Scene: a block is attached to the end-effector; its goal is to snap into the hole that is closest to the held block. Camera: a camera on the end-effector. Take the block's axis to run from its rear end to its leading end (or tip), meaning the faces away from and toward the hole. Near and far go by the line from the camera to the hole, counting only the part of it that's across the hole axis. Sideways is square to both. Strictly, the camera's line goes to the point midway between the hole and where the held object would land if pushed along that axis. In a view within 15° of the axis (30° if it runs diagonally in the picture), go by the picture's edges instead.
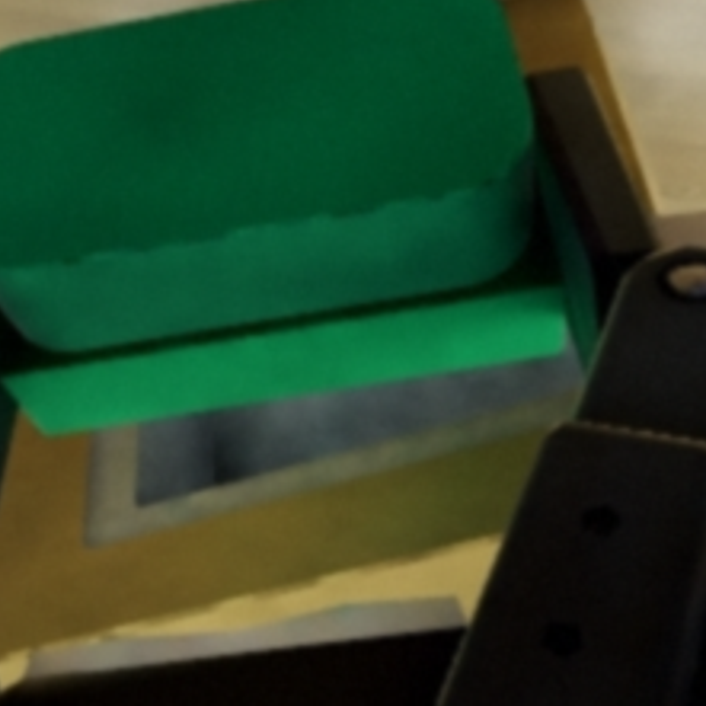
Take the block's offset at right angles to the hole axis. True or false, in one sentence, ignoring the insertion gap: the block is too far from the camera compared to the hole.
False, it is not too far from the camera.
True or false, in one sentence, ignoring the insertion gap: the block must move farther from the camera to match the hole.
True, it must move farther from the camera.
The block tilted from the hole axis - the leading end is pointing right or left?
Left
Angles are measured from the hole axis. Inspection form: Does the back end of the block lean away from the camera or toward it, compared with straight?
The back end leans 18° toward the camera.
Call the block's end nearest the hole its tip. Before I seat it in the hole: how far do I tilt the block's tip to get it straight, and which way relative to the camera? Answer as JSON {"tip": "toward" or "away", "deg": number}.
{"tip": "toward", "deg": 18}
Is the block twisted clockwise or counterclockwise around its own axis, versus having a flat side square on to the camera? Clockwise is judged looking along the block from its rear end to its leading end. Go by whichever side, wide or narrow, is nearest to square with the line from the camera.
Clockwise
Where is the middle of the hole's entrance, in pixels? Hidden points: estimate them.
[344, 342]
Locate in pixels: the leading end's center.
[283, 276]
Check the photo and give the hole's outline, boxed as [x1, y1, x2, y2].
[134, 179, 602, 509]
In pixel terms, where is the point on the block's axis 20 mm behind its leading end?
[256, 201]
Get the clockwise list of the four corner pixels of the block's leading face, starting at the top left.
[41, 211], [507, 127], [566, 353], [42, 437]
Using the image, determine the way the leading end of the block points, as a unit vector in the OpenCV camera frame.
[0.19, 0.57, 0.80]
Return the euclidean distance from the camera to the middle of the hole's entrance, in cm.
18.0 cm
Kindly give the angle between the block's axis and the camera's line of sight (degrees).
27 degrees
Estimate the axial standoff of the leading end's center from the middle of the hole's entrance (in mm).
19 mm
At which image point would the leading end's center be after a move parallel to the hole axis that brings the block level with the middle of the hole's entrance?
[343, 354]
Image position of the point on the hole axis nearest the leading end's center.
[285, 264]
